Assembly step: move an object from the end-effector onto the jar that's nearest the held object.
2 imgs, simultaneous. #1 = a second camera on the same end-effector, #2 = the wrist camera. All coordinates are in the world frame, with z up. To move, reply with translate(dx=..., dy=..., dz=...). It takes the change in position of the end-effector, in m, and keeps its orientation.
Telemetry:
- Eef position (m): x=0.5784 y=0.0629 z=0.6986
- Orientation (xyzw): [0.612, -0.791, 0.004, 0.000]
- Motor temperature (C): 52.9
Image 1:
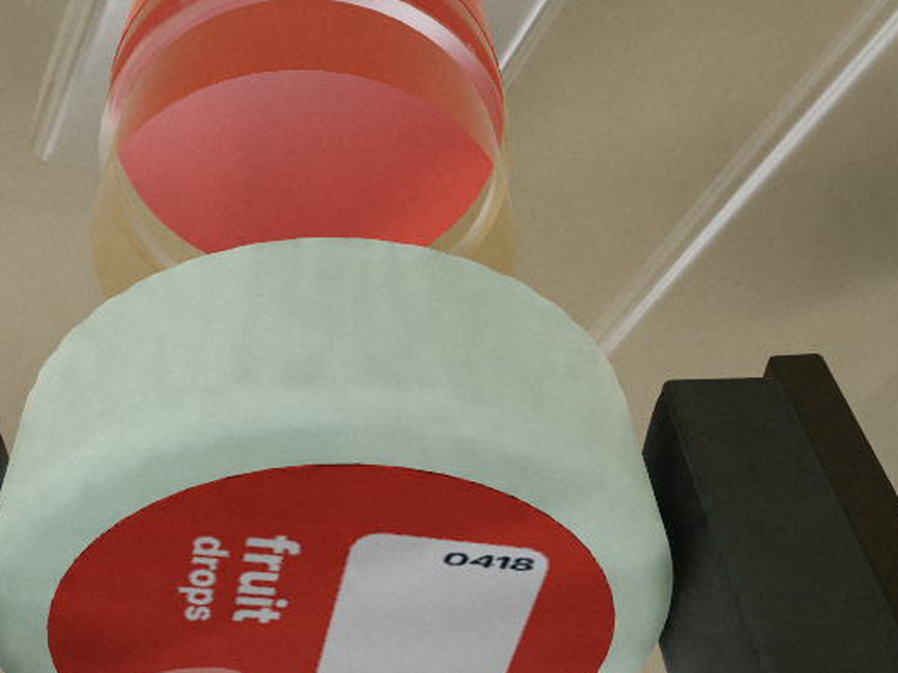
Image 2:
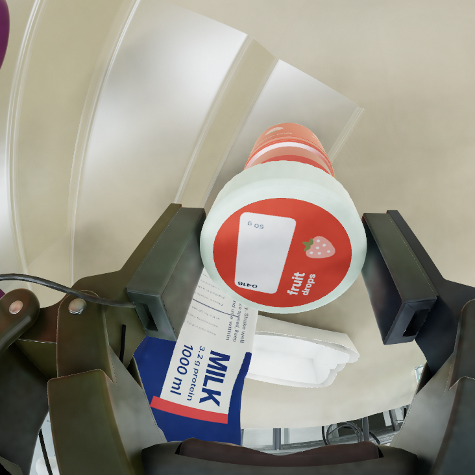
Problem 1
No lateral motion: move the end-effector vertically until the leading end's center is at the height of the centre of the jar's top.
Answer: translate(dx=0.0000, dy=0.0000, dz=-0.0286)

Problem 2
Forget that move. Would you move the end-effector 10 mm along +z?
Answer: translate(dx=0.0000, dy=0.0000, dz=0.0100)
